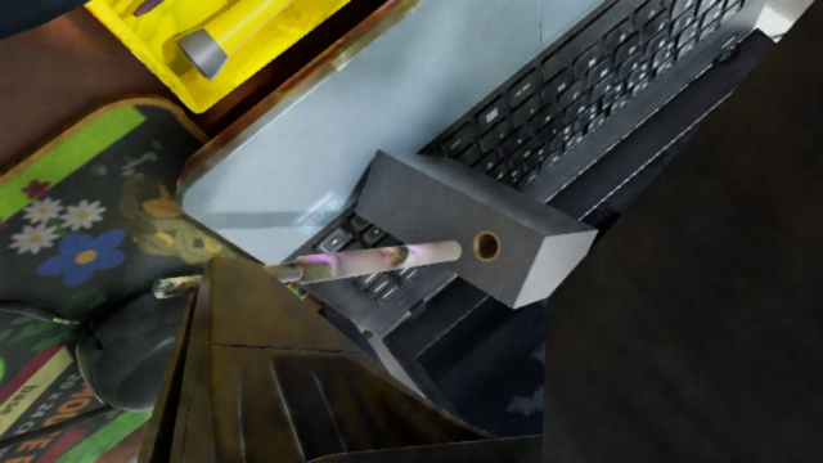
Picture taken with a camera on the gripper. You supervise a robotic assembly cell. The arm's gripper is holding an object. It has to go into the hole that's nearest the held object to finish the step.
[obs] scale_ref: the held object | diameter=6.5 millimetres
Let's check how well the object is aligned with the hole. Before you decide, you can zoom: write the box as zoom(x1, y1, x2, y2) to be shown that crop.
zoom(380, 190, 510, 320)
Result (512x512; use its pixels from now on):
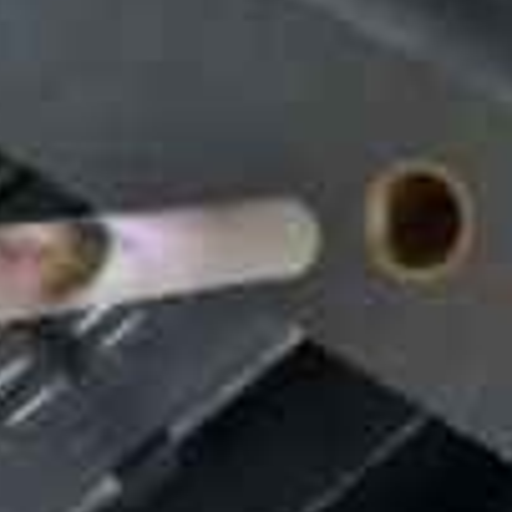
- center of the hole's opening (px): [416, 220]
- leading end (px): [290, 235]
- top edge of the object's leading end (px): [284, 197]
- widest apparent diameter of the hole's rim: 100 px
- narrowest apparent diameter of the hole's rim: 89 px
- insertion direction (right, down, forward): [0.57, -0.04, 0.82]
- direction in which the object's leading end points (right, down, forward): [0.55, -0.04, 0.83]
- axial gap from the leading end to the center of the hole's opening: 12 mm
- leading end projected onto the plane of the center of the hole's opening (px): [358, 226]
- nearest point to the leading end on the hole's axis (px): [349, 229]
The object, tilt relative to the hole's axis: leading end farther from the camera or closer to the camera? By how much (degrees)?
farther, 0.8°
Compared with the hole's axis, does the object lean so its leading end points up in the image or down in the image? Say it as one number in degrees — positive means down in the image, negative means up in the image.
+0.1
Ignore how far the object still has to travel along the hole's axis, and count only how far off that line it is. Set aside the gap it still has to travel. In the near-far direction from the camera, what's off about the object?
It's too far from the camera.
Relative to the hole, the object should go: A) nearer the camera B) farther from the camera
A
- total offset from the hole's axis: 6 mm
